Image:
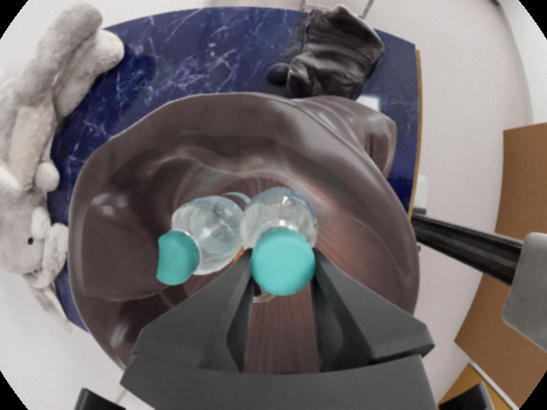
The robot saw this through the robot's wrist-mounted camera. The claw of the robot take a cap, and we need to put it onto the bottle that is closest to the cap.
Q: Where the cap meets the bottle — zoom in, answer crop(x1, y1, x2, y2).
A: crop(240, 180, 370, 310)
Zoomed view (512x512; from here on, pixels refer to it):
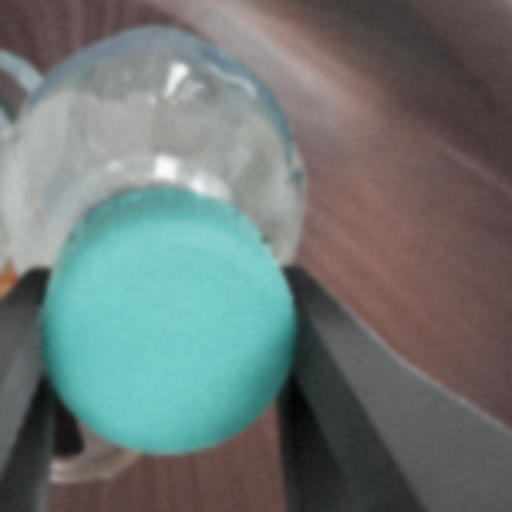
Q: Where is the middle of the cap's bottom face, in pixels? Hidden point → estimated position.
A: (165, 302)
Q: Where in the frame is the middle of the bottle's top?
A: (149, 260)
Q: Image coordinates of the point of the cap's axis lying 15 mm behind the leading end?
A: (169, 341)
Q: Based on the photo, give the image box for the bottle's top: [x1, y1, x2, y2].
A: [42, 154, 256, 358]
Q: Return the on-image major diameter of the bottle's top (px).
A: 214 px
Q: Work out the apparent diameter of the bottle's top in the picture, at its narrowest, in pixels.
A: 201 px
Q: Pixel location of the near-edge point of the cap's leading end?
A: (165, 187)
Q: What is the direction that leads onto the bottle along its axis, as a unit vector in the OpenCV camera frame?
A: [0.03, -0.10, 1.00]
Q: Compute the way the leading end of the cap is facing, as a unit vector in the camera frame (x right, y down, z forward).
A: [0.01, -0.08, 1.00]
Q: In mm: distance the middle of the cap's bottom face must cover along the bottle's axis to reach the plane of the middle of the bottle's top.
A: 15.0 mm
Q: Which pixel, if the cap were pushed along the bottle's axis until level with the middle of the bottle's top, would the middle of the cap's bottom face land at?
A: (164, 269)
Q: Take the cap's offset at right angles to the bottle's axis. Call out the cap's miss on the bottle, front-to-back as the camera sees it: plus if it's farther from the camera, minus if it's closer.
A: +1.5 mm
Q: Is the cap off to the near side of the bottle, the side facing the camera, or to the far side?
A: far
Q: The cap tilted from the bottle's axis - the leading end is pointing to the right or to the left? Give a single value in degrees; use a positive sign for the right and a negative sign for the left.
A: -1
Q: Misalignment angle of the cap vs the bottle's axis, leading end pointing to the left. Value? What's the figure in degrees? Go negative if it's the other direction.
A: 1
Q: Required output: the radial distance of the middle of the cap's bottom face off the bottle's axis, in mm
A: 2.8 mm
